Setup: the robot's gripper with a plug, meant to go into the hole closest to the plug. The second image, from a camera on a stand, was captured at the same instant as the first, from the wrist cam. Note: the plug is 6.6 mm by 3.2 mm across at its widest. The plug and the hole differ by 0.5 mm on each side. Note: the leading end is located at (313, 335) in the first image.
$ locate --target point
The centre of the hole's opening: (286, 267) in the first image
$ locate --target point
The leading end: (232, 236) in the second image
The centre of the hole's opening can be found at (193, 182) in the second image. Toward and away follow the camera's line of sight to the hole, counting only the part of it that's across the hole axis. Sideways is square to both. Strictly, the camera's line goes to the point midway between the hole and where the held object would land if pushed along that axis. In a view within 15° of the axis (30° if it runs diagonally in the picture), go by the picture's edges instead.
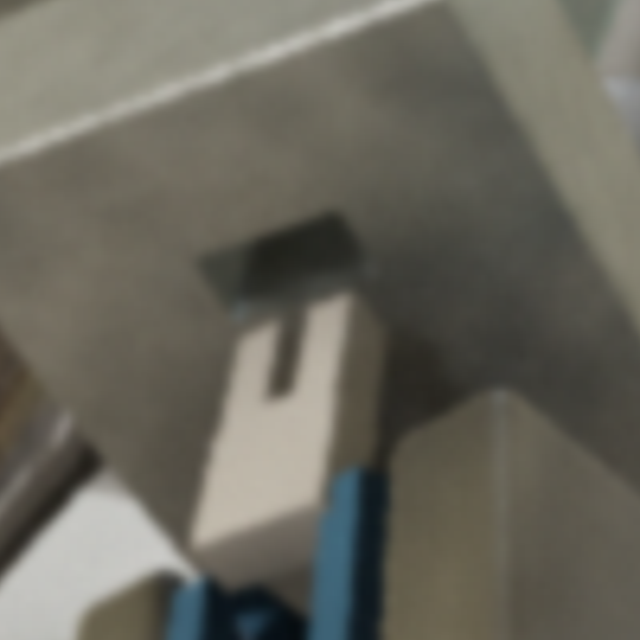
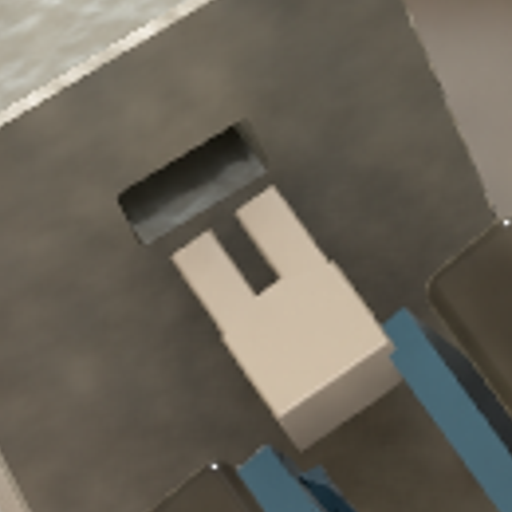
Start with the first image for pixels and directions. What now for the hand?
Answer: Turn the plug 6° clockwise, as seen from its back end. Move the plug 1.7 mm left and 1.9 mm toward the camera. Then push it straight in.
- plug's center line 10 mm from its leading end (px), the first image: (284, 494)
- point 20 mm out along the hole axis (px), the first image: (225, 603)
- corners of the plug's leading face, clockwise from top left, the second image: (167, 254), (272, 181), (297, 219), (193, 291)
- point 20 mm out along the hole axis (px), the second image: (373, 431)
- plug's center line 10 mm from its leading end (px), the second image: (318, 358)
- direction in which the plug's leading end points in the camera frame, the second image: [-0.38, -0.64, 0.67]
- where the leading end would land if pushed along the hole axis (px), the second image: (214, 211)
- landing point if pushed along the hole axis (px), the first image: (318, 304)

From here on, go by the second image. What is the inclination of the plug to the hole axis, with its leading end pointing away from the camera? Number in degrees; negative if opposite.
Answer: 1

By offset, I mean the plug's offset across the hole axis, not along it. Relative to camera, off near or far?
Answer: Far
